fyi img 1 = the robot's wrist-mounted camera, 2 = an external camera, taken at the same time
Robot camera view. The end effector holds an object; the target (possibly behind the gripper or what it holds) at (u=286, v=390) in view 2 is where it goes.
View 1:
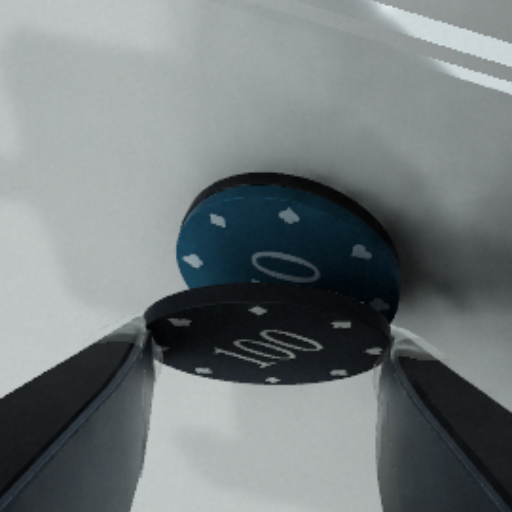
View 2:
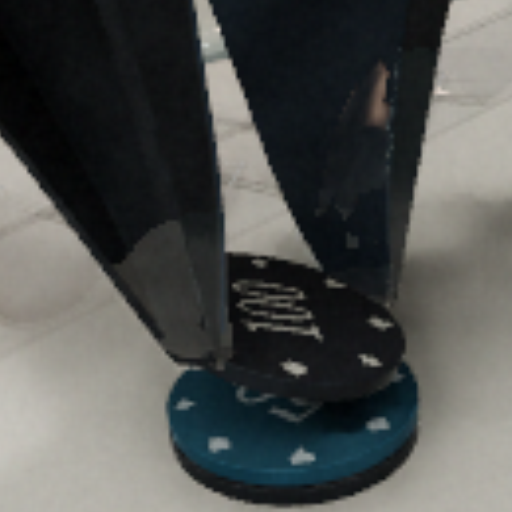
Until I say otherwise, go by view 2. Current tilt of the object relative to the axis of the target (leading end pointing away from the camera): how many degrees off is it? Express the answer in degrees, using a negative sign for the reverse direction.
0

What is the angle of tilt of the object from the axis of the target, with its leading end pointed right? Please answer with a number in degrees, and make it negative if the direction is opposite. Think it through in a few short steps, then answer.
Leading end at (270, 325)
10 mm back along its center line: (287, 267)
If it were straight, that would be at (262, 267)
The difference has a component of 24.4 px right
At about 6.99 px/mm, that's 24.4 / 6.99 = 3.5 mm
Its back end leans asin(3.5 / 10) = 20° that way, so its leading end points left
Answer: -20

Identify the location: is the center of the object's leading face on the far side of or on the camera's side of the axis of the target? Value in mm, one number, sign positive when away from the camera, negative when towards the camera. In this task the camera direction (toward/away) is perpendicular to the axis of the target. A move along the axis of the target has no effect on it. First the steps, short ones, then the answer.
View 2: leading end at (270, 325), target at (286, 390)
View 1: leading end at (267, 331), target at (284, 283)
Let g be the gap along the axis, d the offset away from view 2's camera, and s the offset to the right in view 2
s ≈ -1.0 mm
In view 2 it looks 10.1 mm out along the axis: 0.82 g + 0.57 d = 10.1
In view 1 it looks 8.1 mm out along the axis: 0.79 g - 0.48 d + 0.38 s = 8.1
Solving: g = 11.5 mm, d = 1.2 mm
Answer: 1.2
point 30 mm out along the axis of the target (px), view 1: (228, 441)
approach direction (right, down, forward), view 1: [0.23, -0.71, 0.66]
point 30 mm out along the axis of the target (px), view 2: (262, 216)
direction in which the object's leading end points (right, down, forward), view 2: [-0.12, 0.86, 0.50]
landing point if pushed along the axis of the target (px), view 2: (279, 387)
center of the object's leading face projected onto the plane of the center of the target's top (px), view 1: (286, 277)

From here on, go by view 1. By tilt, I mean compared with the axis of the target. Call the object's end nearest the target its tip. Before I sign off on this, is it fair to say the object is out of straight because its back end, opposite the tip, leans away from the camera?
Yes

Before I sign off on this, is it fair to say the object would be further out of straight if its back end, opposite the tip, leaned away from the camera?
Yes
